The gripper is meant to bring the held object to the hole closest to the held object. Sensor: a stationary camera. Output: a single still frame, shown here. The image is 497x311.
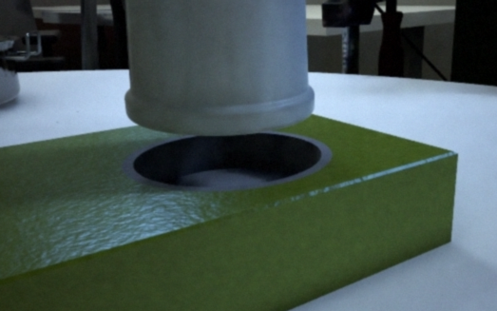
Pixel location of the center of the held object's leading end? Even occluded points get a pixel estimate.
(222, 111)

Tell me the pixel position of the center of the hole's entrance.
(229, 155)

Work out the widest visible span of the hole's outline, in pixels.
188

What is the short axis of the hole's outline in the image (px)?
53

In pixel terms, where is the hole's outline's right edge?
(320, 149)

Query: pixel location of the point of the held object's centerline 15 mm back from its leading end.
(219, 49)

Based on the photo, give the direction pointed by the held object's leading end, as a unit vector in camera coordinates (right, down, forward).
[-0.01, 0.93, 0.38]

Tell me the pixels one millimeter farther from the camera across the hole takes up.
1.1

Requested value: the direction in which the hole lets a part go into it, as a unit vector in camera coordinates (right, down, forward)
[0.02, 0.94, 0.35]

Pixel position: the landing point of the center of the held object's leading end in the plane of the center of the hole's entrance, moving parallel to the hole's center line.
(225, 155)

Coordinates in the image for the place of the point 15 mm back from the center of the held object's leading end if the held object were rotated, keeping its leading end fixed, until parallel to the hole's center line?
(218, 49)

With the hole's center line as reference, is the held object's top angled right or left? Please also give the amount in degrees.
1.4° right

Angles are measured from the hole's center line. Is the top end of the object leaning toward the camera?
Yes
